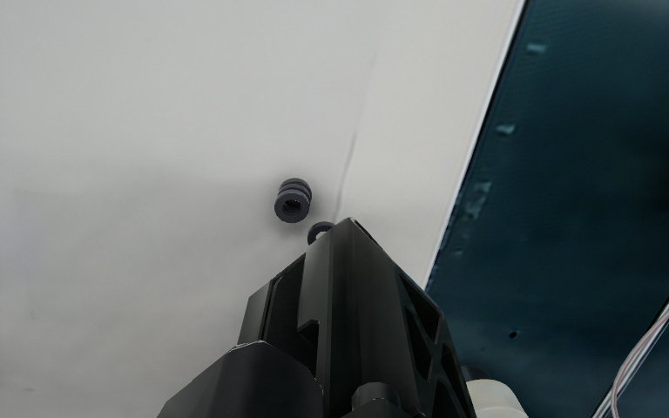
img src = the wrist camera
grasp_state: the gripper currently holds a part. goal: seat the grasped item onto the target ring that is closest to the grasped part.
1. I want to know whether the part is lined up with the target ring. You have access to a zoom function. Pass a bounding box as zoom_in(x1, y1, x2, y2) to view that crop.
zoom_in(240, 150, 390, 300)
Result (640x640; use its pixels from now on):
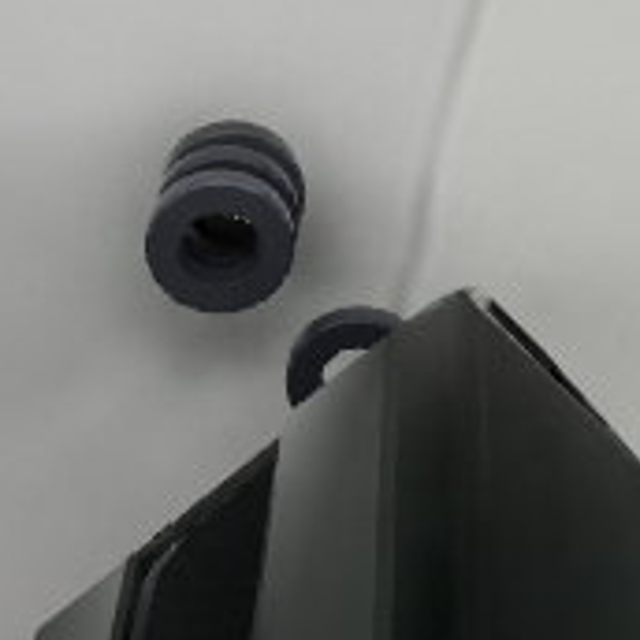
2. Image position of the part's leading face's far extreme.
(365, 432)
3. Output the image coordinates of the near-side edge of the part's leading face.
(355, 303)
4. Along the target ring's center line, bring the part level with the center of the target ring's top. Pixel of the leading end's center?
(357, 352)
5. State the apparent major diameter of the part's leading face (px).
147 px
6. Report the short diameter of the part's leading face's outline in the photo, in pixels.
128 px
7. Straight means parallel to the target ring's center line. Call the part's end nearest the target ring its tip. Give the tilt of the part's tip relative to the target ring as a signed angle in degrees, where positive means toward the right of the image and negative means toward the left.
+5°
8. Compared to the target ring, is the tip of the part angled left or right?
Right.
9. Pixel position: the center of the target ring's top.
(220, 250)
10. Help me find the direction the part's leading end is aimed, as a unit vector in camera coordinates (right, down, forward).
[0.00, -0.43, 0.90]
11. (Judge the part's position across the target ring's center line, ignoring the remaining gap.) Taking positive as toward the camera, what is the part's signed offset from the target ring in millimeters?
-8.4 mm
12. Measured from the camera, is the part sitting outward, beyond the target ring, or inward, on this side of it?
Outward
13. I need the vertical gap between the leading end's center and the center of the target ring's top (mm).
2.1 mm
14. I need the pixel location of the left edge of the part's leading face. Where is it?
(287, 372)
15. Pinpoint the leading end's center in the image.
(360, 369)
